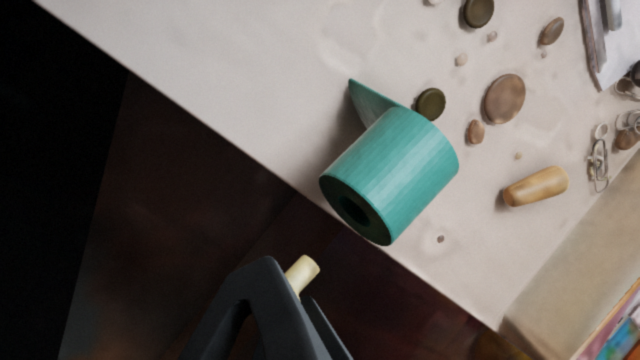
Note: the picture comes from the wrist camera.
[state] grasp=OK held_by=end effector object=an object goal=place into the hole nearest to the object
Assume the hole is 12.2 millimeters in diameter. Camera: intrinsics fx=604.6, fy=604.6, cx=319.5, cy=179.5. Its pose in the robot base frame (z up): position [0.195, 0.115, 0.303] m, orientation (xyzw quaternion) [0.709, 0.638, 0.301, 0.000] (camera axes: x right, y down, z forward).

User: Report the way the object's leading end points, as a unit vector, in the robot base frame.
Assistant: [-0.45, 0.86, -0.23]
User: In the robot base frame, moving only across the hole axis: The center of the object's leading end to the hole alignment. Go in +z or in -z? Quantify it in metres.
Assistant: +z, 0.002 m
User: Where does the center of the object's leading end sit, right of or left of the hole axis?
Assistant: Right
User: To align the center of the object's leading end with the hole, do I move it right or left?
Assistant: Left
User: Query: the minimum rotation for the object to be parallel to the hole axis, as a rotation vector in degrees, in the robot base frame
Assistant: [1, 1, 1]
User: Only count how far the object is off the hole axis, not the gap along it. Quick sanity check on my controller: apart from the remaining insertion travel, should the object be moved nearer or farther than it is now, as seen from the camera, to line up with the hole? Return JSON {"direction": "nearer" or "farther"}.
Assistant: {"direction": "nearer"}
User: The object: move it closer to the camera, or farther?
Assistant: Closer
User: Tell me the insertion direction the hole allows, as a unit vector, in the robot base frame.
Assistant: [-0.47, 0.86, -0.22]
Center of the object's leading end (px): (312, 262)
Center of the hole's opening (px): (354, 211)
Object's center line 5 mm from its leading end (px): (299, 274)
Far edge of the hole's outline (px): (349, 216)
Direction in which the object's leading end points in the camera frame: [0.68, -0.66, 0.33]
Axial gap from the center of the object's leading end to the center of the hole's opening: 0.018 m
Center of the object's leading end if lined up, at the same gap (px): (310, 255)
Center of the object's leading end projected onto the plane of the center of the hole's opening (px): (355, 218)
